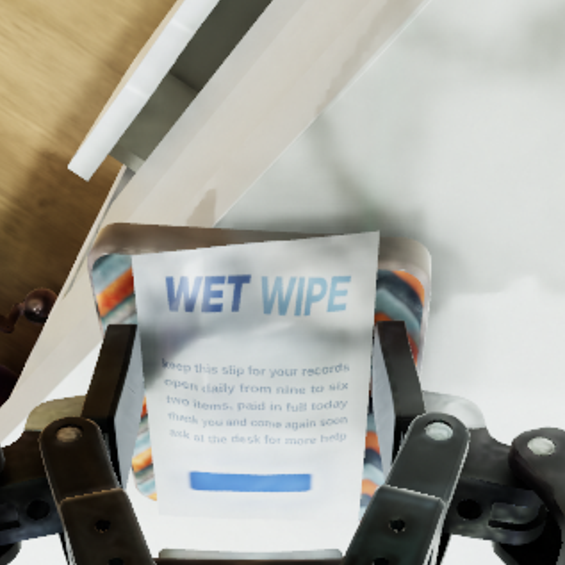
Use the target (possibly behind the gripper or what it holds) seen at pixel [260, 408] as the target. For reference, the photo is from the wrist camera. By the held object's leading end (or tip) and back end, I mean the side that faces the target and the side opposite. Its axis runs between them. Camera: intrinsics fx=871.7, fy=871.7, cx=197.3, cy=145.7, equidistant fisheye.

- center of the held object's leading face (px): (256, 395)
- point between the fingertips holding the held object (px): (257, 346)
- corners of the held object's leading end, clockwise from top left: (130, 239), (378, 240), (359, 518), (158, 513)
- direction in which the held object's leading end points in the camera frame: [0.11, -0.37, 0.92]
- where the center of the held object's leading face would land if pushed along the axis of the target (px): (262, 365)
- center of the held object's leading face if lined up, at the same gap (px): (254, 438)
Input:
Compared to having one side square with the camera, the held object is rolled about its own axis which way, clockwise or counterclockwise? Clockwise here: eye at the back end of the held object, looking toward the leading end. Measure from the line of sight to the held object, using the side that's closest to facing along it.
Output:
counterclockwise
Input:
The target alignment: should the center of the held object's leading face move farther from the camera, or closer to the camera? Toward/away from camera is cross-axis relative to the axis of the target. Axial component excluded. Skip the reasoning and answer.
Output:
farther
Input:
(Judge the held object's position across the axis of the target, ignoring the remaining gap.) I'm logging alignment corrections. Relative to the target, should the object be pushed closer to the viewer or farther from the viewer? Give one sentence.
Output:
It should be pushed farther from the viewer.
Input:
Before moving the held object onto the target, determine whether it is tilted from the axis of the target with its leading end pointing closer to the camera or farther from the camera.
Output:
farther
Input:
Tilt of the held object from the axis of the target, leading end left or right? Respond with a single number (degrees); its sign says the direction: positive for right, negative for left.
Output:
-4
